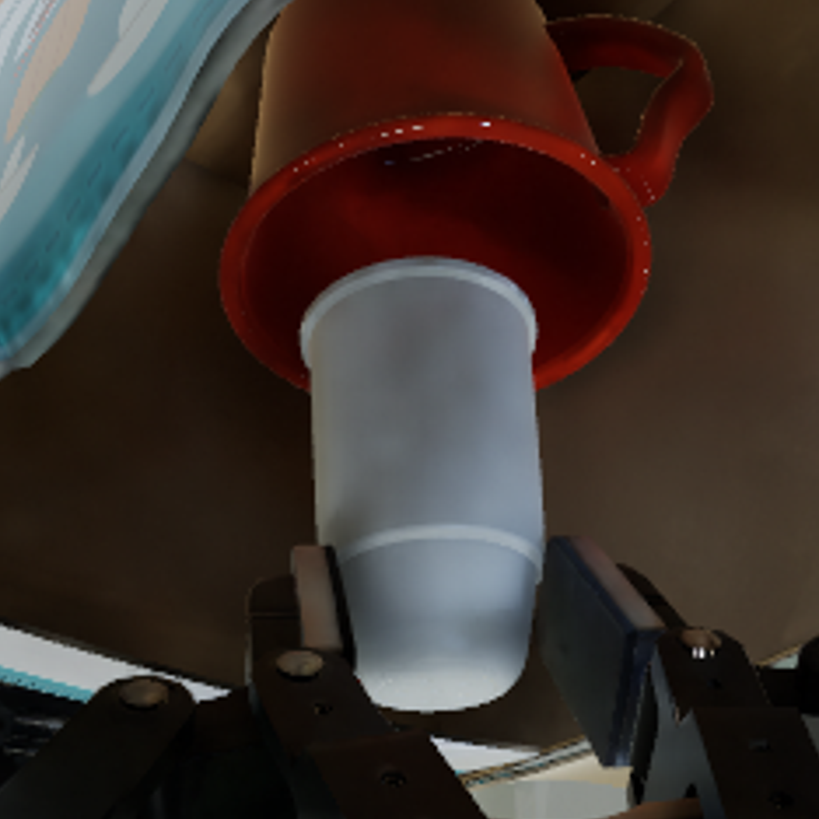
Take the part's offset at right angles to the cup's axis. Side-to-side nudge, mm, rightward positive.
4.8 mm
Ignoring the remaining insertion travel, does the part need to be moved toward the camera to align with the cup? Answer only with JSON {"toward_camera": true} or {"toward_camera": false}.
{"toward_camera": false}
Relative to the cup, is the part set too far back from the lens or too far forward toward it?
Too far forward toward the lens, 6.0 mm.
